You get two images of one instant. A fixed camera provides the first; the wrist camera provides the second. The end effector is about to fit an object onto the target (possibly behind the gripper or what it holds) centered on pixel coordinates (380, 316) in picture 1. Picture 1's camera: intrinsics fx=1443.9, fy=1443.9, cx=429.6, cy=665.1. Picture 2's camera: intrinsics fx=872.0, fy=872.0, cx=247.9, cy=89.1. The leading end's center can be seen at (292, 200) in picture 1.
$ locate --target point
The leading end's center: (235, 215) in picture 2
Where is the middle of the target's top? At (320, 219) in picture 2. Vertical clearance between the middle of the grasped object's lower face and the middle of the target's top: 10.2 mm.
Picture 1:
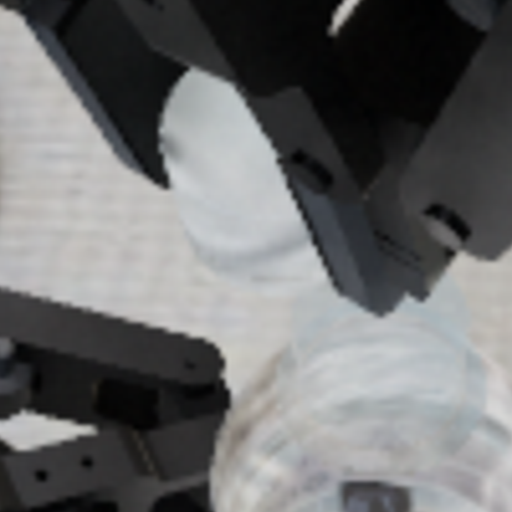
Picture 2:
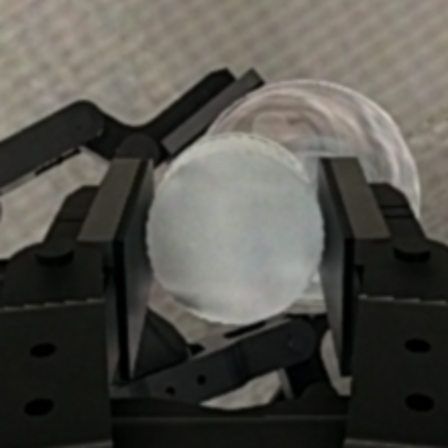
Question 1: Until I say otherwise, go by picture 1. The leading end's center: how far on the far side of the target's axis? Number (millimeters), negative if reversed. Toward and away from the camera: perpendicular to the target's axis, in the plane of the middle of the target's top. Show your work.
Leading end at (292, 200), target at (380, 316)
Gap along the axis ≈ 10.2 mm
Pushed straight on, it lands at (296, 250)
Its miss has a component of 69.1 px away from the camera
Scale that way ≈ 5.72 px/mm
Offset = 69.1 / 5.72 = 12.1 mm
Final answer: 12.1

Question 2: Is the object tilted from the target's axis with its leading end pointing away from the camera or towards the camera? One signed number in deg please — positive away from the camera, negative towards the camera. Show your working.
If it were straight, the object would be seen about 42° from end-on
It's seen about 38° from end-on
Its rear end leans 42 - 38 = 4° towards the camera, so its leading end points away from the camera
Final answer: 4

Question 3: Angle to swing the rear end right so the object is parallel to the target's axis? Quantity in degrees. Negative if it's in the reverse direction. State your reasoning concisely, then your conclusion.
Leading end at (292, 200)
10 mm back along its center line: (281, 151)
If it were straight, that would be at (287, 146)
The difference has a component of 6.0 px left
At about 7.7 px/mm, that's 6.0 / 7.7 = 0.8 mm
Its rear end leans asin(0.8 / 10) = 5° that way, so its leading end points right
Final answer: 5
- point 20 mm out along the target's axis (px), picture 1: (379, 218)
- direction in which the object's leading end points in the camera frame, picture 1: [0.05, 0.34, 0.94]
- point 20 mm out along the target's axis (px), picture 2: (331, 235)
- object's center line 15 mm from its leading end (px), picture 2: (234, 236)
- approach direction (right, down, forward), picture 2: [-0.01, 0.01, 1.00]
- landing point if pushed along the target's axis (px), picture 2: (235, 208)
